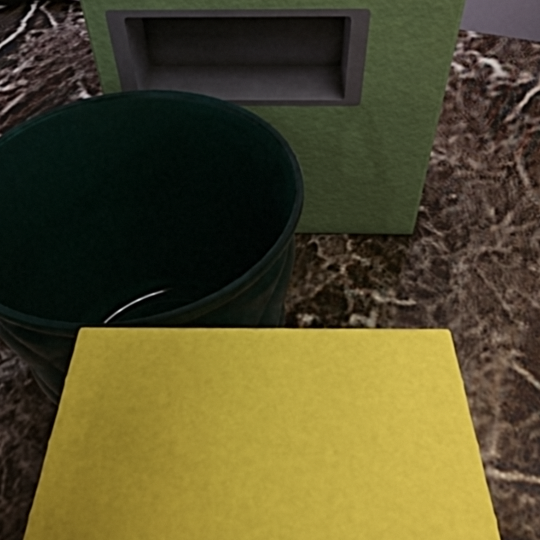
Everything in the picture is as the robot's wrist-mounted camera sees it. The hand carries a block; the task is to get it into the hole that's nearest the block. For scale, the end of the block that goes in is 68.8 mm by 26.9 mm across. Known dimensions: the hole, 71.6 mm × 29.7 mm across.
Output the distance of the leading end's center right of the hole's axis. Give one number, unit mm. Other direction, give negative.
12.9

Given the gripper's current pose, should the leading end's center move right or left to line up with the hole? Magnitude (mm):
12.9 mm left

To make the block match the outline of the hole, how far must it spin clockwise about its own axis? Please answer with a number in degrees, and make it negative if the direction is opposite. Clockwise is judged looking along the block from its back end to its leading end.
-1

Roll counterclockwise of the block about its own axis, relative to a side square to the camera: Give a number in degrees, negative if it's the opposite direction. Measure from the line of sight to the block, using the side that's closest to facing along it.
1

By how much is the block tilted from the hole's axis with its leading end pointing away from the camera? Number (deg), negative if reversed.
0

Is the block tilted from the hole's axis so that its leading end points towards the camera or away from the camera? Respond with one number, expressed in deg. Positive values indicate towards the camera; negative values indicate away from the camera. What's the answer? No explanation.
0

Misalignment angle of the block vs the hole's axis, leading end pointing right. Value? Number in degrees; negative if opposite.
-2

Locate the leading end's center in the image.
(264, 365)

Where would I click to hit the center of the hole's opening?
(239, 60)

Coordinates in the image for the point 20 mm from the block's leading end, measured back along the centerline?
(262, 460)

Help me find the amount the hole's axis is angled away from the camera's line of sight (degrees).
29

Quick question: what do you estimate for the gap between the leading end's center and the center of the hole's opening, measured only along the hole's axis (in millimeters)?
118.6

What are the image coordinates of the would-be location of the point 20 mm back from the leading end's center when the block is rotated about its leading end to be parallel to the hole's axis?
(259, 460)

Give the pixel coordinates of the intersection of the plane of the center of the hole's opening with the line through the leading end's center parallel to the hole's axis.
(277, 61)

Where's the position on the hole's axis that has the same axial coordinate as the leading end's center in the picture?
(200, 363)
